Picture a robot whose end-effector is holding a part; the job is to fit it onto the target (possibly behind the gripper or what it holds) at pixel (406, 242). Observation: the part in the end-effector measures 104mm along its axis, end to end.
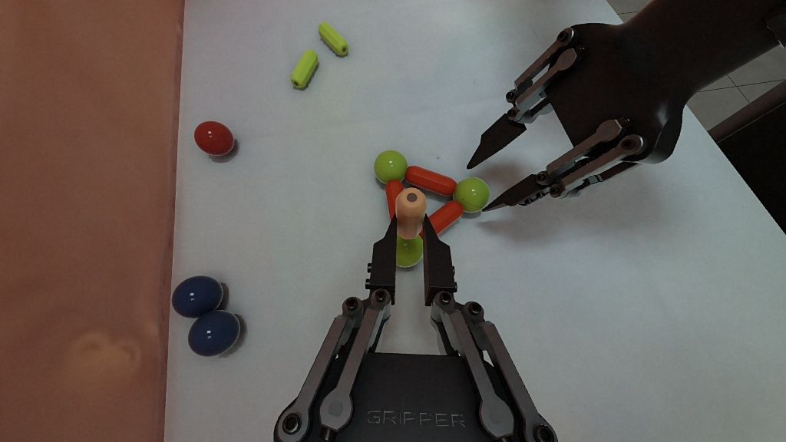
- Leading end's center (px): (406, 242)
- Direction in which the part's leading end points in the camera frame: [0.01, 0.40, 0.92]
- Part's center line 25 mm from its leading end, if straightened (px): (408, 233)
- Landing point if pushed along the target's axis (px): (406, 243)
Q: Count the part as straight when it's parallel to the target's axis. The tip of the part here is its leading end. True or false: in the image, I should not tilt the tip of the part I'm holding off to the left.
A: False
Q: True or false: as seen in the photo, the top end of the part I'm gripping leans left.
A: True
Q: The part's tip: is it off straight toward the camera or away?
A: Toward, by 3.6°.
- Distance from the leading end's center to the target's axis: 0.3 mm
